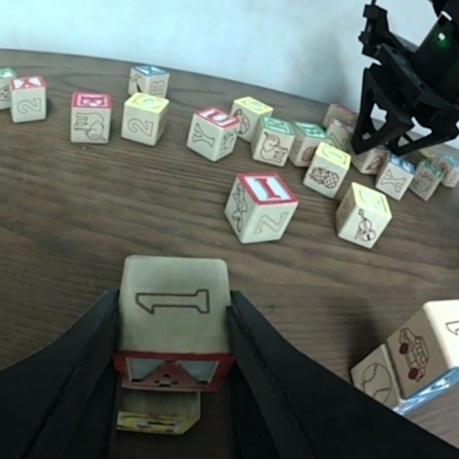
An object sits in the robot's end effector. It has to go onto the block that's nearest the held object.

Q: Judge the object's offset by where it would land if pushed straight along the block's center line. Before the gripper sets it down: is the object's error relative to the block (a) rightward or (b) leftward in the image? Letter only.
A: a

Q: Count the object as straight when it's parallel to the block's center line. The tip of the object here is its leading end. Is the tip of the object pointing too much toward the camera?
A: No

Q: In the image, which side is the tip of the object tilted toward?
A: Right

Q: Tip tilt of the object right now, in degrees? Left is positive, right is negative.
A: -7°

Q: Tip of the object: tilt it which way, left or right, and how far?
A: 7° to the left

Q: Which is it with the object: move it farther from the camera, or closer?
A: Move it closer to the camera, 8.0 mm.

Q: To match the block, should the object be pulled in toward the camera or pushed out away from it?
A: Pulled in

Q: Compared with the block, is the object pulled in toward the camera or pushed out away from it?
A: Pushed out
